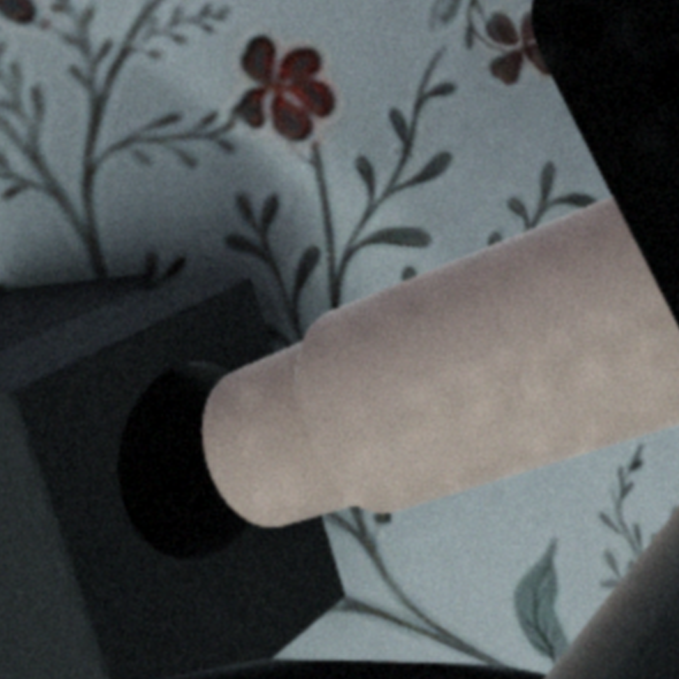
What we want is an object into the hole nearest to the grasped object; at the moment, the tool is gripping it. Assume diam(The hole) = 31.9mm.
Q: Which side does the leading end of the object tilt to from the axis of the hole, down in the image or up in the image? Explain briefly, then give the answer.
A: Leading end at (255, 448)
50 mm back along its center line: (530, 351)
If it were straight, that would be at (523, 440)
The difference has a component of 90.7 px up in the image
At about 7.33 px/mm, that's 90.7 / 7.33 = 12.4 mm
Its back end leans asin(12.4 / 50) = 14° that way, so its leading end points down in the image
Final answer: down
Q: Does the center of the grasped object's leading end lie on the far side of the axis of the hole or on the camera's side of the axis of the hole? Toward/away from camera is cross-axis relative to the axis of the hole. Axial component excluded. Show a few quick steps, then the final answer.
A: Leading end at (255, 448), hole at (198, 459)
Gap along the axis ≈ 19.4 mm
Pushed straight in, it lands at (168, 451)
Its miss has a component of 29.9 px towards the camera
Scale that way ≈ 4.8 px/mm
Offset = 29.9 / 4.8 = 6.2 mm
Final answer: camera's side
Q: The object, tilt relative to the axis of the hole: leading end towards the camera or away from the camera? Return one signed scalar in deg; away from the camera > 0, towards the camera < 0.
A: -6
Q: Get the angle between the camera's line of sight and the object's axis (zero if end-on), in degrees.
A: 52
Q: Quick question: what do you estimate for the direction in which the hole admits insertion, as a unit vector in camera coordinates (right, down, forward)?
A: [-0.86, 0.13, 0.50]
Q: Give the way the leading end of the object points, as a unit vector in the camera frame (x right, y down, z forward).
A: [-0.87, 0.35, 0.35]
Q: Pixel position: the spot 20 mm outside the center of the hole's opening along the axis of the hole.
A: (287, 457)
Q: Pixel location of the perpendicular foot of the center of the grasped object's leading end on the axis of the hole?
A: (284, 457)
